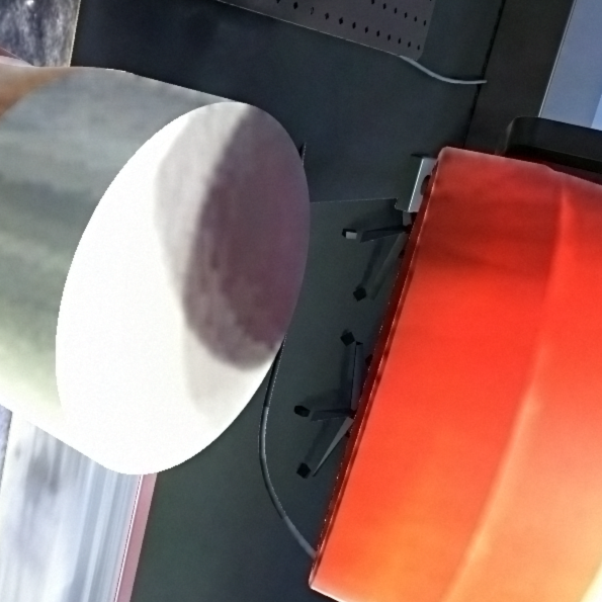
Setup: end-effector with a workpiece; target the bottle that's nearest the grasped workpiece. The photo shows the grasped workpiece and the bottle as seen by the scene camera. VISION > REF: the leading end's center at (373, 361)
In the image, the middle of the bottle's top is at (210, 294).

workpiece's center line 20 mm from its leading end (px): (497, 401)
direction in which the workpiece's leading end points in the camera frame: [-0.92, -0.28, 0.26]
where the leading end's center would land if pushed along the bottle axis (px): (250, 307)
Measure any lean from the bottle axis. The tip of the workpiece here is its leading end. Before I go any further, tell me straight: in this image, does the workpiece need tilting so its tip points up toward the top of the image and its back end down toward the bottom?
Yes
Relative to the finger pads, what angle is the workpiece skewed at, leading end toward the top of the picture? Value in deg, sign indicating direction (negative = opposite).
-1
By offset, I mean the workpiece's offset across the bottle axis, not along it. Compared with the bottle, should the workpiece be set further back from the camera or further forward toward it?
Further forward
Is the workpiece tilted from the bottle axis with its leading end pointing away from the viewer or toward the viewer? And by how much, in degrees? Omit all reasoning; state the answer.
toward, 20°
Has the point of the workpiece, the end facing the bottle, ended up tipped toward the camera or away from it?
Toward the camera
